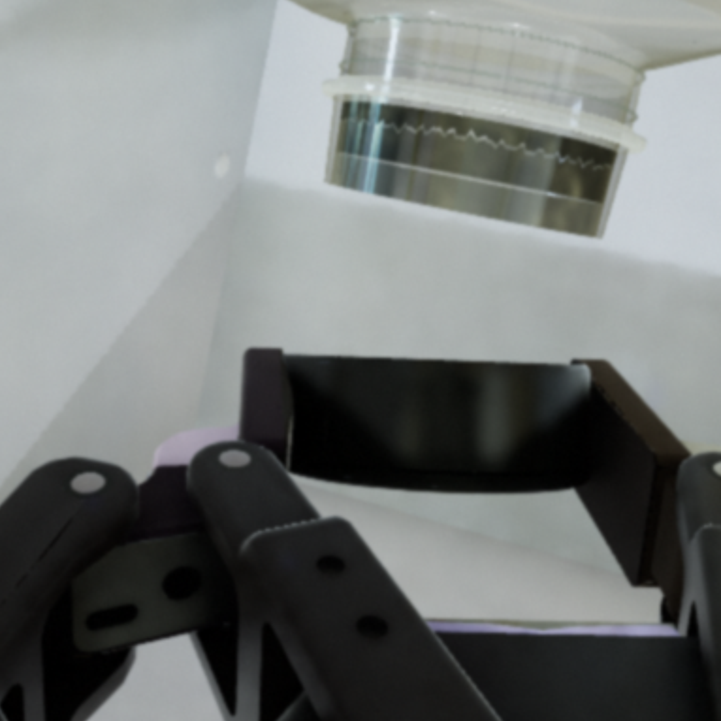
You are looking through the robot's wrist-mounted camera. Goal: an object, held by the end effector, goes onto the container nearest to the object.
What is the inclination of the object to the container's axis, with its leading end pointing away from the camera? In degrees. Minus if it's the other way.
10.7
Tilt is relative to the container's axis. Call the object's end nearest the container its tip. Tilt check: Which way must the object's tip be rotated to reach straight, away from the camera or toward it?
The tip must be rotated 10.7° toward the camera.
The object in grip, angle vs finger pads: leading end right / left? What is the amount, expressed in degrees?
0.3° right
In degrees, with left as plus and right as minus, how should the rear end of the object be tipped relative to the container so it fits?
+10.9°
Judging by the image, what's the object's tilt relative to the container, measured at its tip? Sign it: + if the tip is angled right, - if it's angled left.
-10.9°
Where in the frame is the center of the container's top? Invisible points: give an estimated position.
(459,209)
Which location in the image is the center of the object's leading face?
(429,359)
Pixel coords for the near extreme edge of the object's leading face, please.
(423,359)
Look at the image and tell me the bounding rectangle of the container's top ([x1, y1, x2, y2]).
[323, 182, 602, 238]
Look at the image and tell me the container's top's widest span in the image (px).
284
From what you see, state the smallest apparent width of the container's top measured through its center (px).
6
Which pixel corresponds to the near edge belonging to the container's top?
(458,212)
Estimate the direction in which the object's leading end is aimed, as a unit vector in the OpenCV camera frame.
[0.04, -0.98, 0.17]
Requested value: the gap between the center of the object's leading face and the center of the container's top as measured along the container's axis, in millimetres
27.5
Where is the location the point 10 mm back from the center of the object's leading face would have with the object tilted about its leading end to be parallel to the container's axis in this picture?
(418,413)
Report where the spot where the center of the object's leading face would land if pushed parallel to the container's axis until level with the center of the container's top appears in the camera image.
(460,209)
